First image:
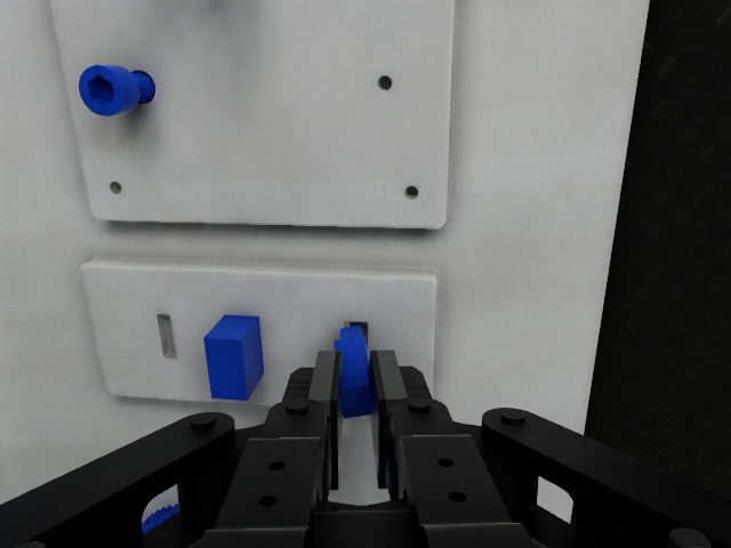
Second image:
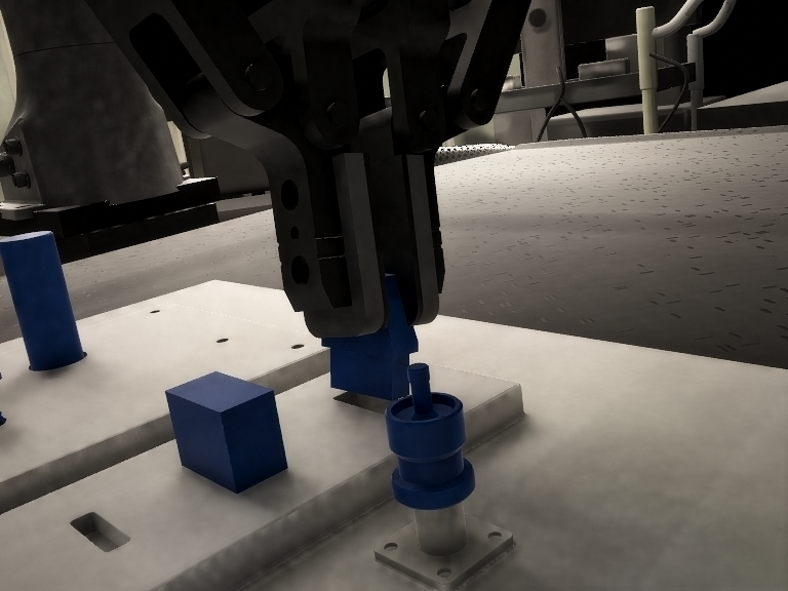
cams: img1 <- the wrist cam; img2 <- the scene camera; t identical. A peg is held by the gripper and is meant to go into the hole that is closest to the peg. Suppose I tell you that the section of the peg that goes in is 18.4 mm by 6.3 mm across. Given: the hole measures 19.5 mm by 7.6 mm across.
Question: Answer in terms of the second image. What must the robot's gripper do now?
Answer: Swing the peg's tail end 8 degrees left and 6 degrees toward the camera, pivoting on its leading end. Twist it 9 degrees clockwise, as seen from its tail end. Then slide it straight in.
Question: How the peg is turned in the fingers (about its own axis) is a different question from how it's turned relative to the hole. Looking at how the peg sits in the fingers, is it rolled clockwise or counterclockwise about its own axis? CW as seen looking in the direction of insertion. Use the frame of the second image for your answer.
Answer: Counterclockwise
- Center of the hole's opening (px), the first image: [356, 349]
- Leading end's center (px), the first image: [355, 352]
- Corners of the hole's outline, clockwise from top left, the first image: [343, 321], [367, 322], [368, 376], [345, 375]
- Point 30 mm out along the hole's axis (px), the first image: [338, 403]
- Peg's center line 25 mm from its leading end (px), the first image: [356, 398]
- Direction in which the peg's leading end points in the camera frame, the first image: [-0.03, -0.37, 0.93]
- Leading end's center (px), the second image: [369, 390]
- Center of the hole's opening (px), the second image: [371, 400]
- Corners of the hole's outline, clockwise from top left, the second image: [331, 398], [355, 387], [412, 402], [387, 415]
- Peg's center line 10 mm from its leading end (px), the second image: [369, 348]
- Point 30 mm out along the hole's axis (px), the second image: [351, 273]
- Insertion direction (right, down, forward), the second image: [0.13, 0.96, 0.25]
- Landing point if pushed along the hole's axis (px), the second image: [370, 400]
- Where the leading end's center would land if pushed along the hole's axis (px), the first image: [356, 348]
